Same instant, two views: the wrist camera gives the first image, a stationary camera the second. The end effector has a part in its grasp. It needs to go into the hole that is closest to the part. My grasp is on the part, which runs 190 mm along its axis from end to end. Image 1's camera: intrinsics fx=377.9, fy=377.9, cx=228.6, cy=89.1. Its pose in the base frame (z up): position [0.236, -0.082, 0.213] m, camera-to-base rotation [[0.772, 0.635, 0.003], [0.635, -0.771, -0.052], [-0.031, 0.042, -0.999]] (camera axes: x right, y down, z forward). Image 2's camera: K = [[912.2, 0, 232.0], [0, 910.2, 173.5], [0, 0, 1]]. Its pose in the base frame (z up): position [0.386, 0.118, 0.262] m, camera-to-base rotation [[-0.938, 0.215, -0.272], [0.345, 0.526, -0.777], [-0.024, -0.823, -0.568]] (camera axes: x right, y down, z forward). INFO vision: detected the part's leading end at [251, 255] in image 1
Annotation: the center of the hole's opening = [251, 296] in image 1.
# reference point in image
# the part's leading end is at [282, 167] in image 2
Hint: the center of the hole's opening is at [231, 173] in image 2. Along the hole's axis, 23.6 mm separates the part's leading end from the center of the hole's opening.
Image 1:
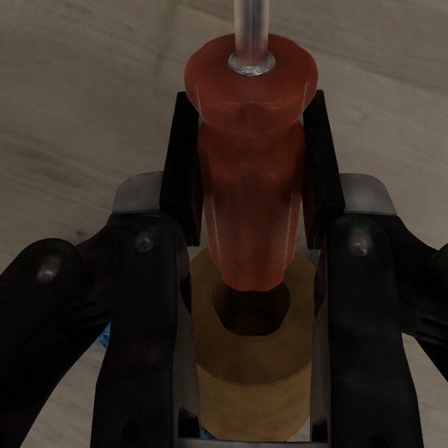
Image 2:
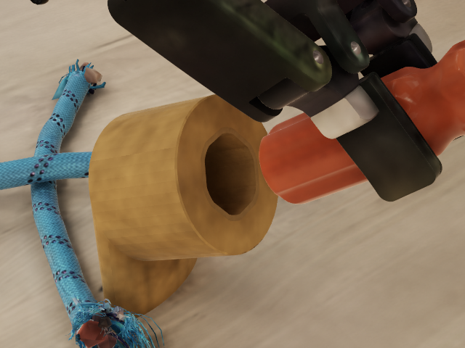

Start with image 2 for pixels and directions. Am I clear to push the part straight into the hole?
No. Tilt the part's tail end 11° down in the image and 4° away from the camera, pivoting on its leading end. Then guide it straight in.
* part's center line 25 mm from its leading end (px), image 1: [251, 216]
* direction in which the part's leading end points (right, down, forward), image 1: [0.04, 0.77, 0.63]
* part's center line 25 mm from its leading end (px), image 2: [335, 145]
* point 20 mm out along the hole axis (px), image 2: [274, 168]
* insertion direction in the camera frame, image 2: [-0.77, 0.11, 0.63]
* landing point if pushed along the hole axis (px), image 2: [231, 174]
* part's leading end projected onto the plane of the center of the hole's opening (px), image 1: [251, 296]
